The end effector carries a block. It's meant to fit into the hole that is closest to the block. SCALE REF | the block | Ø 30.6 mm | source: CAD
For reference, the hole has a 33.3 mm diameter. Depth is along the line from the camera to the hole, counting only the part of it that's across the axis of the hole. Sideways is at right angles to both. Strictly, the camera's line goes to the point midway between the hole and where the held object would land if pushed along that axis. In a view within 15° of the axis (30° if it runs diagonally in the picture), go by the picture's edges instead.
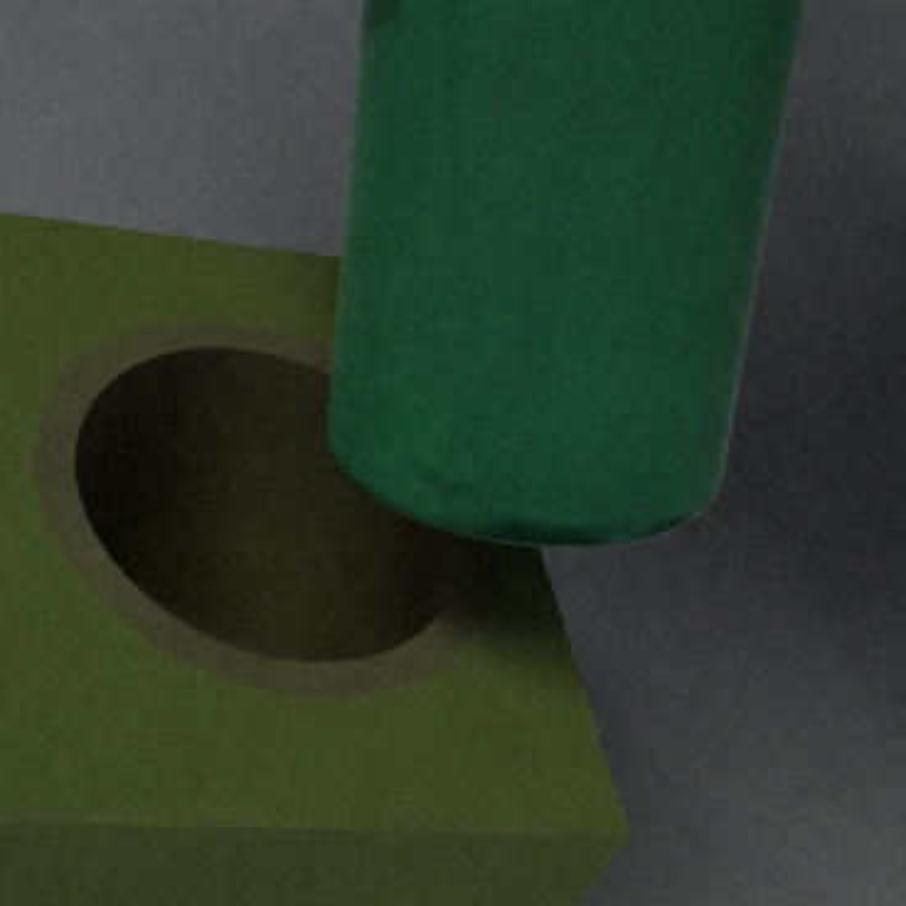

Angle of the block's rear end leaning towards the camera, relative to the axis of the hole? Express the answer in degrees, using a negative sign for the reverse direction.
-16

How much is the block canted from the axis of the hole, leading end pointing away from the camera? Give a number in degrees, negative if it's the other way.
-16

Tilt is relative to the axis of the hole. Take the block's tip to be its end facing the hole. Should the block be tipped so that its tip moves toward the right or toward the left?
Its tip should move toward the left.

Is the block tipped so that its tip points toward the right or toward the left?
Its tip points toward the right.
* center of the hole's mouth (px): [273, 496]
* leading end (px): [521, 467]
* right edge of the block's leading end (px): [720, 500]
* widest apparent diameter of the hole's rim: 407 px
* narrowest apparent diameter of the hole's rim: 286 px
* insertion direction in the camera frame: [-0.33, 0.64, 0.70]
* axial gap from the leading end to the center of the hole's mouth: 13.9 mm
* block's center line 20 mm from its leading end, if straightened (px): [632, 278]
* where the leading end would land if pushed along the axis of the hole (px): [454, 579]
